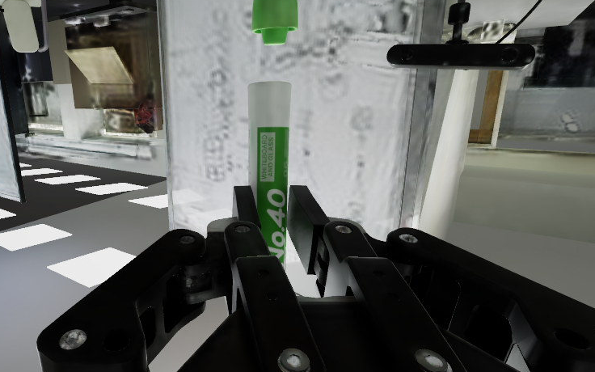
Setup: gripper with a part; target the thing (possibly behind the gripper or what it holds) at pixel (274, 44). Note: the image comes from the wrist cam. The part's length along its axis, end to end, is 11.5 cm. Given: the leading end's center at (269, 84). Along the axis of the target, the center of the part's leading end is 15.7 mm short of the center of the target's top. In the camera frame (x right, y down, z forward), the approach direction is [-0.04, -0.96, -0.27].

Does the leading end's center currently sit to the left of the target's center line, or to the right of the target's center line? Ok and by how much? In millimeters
1.8 mm left
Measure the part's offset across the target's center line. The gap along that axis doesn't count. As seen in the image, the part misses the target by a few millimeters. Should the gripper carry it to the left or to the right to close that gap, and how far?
To the right, 1.8 mm
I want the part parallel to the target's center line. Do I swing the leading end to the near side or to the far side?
near side
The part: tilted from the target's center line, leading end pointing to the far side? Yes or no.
yes
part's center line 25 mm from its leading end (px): (268, 143)
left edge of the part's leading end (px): (247, 84)
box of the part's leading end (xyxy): [247, 80, 291, 87]
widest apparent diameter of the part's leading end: 44 px
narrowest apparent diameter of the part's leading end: 7 px
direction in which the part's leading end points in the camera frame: [-0.01, -0.99, -0.13]
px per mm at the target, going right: 2.5
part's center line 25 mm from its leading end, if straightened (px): (268, 142)
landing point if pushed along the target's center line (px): (269, 44)
